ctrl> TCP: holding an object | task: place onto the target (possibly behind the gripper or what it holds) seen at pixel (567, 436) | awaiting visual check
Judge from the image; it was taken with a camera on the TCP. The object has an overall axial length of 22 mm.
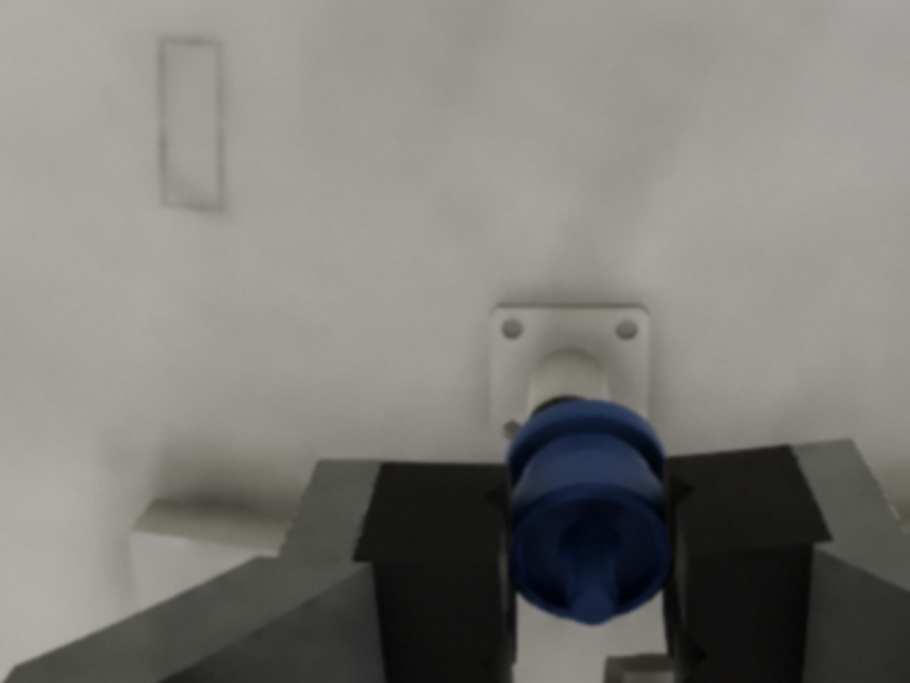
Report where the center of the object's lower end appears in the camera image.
[585, 468]
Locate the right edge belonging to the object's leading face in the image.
[667, 465]
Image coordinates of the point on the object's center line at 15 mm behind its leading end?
[590, 556]
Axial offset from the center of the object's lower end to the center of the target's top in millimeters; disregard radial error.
10 mm
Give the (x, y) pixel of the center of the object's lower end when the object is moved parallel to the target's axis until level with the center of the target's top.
[584, 423]
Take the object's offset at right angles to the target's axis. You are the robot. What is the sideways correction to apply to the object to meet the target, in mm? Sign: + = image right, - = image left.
-2 mm
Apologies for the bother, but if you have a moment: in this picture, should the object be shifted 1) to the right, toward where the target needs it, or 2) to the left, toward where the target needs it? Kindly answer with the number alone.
2
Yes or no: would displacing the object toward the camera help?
No
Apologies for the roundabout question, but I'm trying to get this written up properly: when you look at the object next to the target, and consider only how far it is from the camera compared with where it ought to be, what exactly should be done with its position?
Move it farther from the camera
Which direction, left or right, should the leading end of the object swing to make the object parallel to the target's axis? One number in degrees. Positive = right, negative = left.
1.0
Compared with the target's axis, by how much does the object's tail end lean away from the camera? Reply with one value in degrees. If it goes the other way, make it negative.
2.6
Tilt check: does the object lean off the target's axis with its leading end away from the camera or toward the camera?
toward
